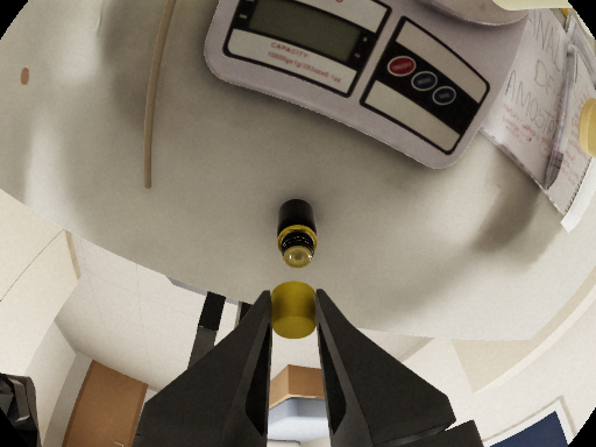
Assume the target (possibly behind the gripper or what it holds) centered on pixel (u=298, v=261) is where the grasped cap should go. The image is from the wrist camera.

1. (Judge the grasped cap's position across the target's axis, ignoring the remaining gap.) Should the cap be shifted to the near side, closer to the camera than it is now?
Yes
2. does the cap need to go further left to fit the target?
no
